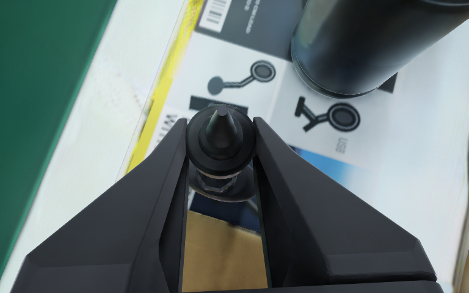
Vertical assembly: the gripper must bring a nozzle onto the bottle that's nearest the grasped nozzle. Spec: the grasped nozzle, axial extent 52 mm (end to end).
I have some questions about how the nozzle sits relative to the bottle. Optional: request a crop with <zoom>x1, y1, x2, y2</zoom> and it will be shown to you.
<zoom>140, 70, 270, 200</zoom>
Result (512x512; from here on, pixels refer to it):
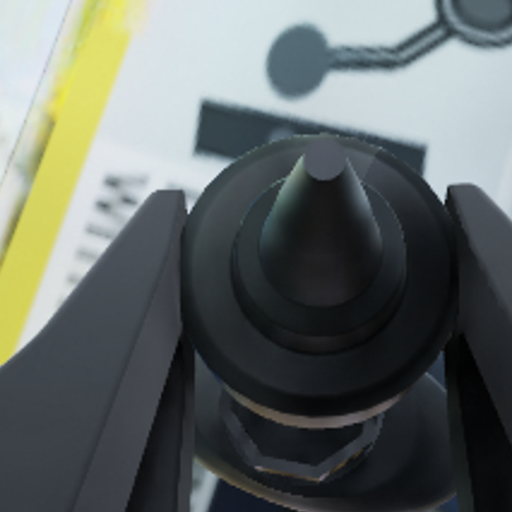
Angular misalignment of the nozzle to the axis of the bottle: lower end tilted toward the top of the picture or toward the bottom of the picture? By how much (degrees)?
up, 0.6°
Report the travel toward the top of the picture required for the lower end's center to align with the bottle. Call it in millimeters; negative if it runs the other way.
-6.5
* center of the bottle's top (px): (301, 393)
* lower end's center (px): (318, 299)
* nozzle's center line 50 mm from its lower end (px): (324, 168)
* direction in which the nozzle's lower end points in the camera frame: [-0.05, 0.16, 0.99]
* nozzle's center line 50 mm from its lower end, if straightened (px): (314, 160)
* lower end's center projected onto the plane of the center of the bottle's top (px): (319, 341)
